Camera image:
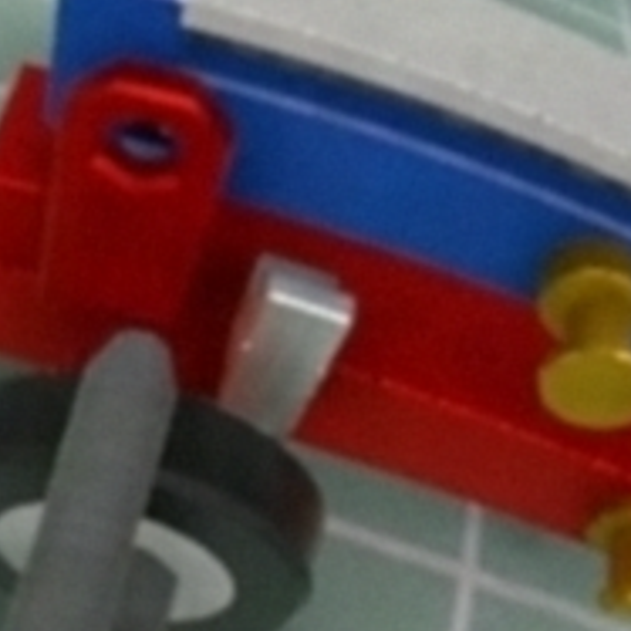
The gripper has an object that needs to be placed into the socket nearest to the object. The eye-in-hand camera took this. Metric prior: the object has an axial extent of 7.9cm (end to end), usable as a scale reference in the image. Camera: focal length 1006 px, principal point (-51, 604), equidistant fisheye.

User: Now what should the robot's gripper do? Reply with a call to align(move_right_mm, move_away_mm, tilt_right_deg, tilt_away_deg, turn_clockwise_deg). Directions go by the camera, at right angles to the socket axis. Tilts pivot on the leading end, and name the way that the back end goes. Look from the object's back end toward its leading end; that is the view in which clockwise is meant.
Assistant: align(-5.2, 7.0, 1, -9, 0)

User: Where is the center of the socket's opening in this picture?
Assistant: (139, 156)

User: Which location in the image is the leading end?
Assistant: (142, 342)

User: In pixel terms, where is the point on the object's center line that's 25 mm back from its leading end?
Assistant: (61, 612)

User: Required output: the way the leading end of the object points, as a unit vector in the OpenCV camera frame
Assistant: [0.31, -0.94, 0.16]

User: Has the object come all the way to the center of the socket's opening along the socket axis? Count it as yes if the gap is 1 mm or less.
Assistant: No

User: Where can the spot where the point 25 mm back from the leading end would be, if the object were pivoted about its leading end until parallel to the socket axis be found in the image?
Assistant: (69, 601)

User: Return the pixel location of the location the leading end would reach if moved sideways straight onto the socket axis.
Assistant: (74, 367)

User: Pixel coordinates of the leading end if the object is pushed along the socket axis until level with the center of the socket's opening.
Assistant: (199, 125)

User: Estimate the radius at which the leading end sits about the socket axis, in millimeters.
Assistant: 8.7 mm
